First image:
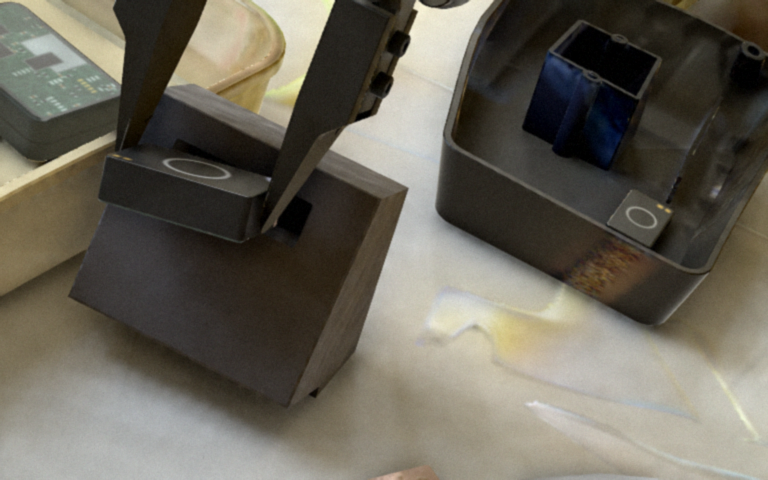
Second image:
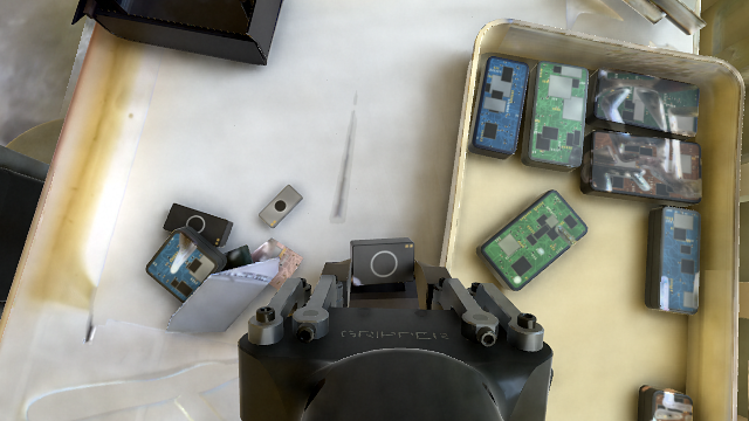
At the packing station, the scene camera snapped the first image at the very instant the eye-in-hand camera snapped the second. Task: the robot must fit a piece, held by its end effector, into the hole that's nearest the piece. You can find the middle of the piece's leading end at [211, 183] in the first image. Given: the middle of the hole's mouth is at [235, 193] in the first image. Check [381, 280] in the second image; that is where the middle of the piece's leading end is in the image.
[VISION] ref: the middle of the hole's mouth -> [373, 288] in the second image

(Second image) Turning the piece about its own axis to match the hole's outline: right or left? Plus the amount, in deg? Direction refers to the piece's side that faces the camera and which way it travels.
left, 10 degrees
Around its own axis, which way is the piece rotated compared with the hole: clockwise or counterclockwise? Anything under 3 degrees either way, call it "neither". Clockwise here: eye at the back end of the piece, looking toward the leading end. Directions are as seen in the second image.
counterclockwise
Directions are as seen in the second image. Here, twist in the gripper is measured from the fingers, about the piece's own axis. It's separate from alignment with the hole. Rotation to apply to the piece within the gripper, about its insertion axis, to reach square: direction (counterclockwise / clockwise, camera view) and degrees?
clockwise, 11°
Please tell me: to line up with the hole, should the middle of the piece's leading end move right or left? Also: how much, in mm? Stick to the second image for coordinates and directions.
left, 4.9 mm
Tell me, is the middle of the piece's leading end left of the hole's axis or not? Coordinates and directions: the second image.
no
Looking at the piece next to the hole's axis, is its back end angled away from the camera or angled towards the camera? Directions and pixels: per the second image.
away
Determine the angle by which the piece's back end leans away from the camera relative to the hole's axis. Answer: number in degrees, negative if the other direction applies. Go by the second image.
+4
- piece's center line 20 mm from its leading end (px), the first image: [178, 196]
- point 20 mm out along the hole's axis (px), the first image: [208, 201]
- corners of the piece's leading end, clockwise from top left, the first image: [146, 141], [287, 182], [277, 226], [137, 185]
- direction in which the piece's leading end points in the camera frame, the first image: [0.28, -0.17, 0.94]
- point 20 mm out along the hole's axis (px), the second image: [372, 256]
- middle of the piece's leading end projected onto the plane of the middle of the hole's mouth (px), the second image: [382, 288]
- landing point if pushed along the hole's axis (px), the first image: [218, 181]
